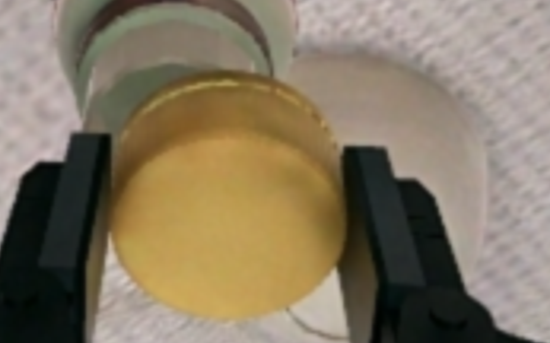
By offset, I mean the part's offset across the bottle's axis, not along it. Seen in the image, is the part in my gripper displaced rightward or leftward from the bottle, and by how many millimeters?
Rightward, 9.7 mm
